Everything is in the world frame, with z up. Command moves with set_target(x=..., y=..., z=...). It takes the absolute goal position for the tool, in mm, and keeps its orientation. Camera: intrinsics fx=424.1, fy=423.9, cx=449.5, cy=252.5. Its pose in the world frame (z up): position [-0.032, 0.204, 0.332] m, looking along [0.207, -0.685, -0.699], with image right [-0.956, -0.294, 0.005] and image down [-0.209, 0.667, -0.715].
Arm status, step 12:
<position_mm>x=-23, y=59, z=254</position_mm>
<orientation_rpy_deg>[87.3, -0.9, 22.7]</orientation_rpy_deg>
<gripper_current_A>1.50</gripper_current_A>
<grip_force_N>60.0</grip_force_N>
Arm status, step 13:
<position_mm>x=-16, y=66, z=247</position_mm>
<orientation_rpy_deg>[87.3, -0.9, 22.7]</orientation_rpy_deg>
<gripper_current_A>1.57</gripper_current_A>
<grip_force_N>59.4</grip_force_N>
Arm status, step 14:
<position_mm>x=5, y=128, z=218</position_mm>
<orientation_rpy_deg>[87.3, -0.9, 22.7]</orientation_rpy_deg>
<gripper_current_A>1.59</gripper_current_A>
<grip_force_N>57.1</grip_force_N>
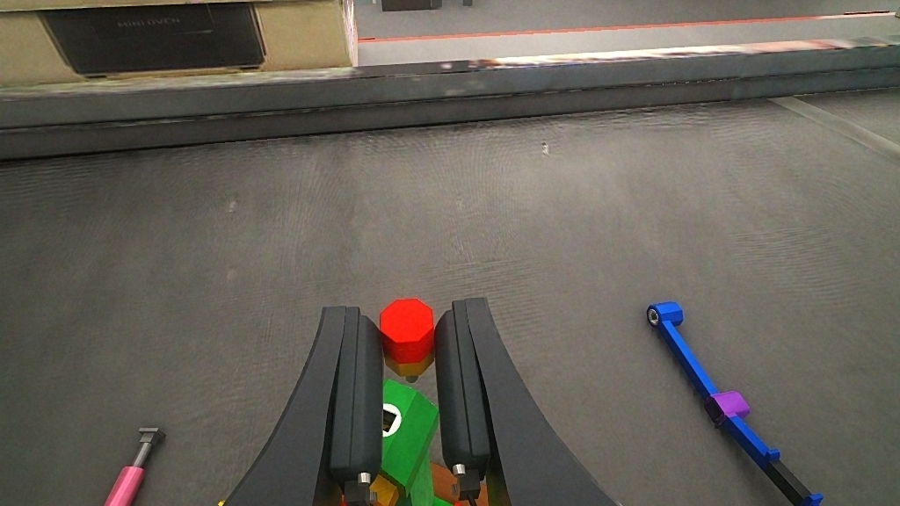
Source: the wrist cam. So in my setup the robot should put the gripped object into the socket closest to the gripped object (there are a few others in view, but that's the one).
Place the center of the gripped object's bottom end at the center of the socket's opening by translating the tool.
set_target(x=14, y=138, z=199)

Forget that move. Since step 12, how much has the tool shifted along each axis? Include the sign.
x=28, y=69, z=-36

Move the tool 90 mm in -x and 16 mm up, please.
set_target(x=-85, y=128, z=234)
